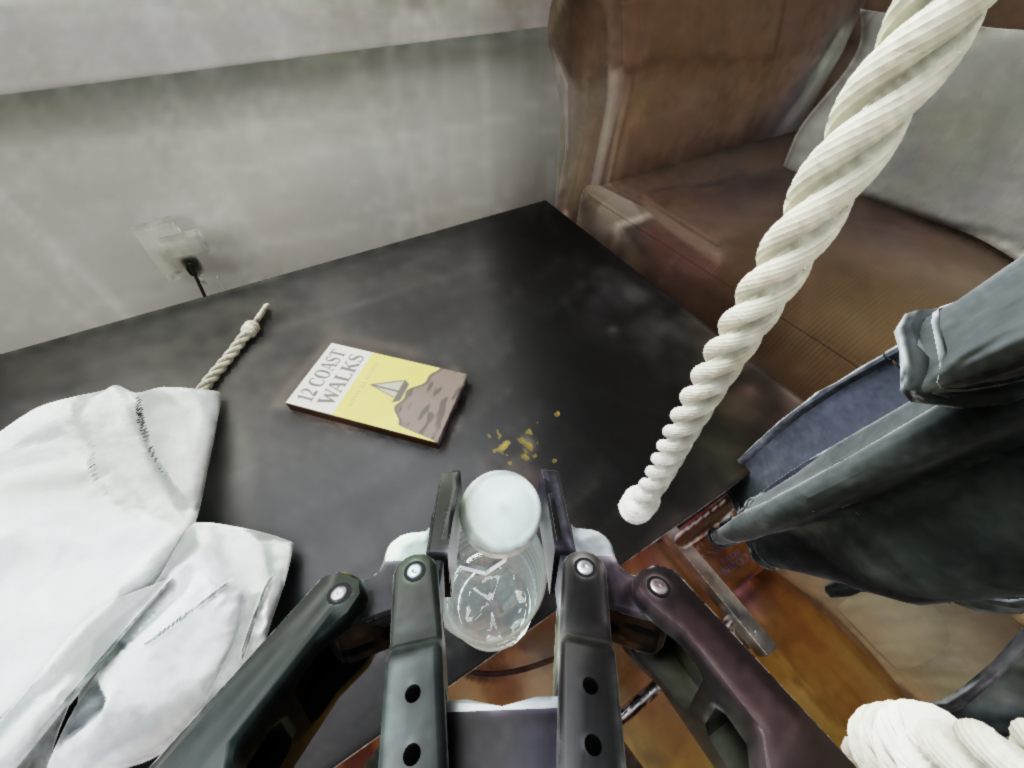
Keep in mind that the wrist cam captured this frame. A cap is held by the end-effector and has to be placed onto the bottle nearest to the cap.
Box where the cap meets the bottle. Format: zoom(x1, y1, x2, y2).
zoom(400, 430, 560, 590)
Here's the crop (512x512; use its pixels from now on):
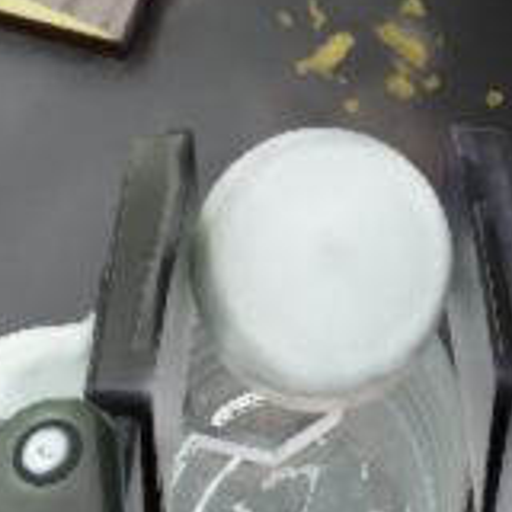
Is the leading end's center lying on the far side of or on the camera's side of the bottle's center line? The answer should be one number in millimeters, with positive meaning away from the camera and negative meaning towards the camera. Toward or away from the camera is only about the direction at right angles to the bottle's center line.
5
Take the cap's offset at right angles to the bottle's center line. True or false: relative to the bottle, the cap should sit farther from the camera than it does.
False
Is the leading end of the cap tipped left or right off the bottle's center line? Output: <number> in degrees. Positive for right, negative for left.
0.9
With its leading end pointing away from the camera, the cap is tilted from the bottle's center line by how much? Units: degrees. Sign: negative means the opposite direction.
5.1
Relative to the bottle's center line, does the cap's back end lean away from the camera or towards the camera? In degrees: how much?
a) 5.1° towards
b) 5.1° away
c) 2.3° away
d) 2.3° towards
a
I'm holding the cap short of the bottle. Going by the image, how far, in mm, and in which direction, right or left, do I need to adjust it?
8 mm, left
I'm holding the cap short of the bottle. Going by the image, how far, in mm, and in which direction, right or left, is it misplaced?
8 mm, right
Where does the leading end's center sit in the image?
[322, 277]
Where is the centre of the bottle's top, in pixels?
[258, 342]
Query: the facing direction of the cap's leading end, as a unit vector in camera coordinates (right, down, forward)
[-0.01, 0.53, 0.85]
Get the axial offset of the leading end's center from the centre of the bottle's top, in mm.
7 mm
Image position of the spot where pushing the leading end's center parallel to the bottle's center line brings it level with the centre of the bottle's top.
[322, 295]
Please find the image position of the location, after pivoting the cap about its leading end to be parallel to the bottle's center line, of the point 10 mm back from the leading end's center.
[321, 248]
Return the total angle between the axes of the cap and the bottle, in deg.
5.1°
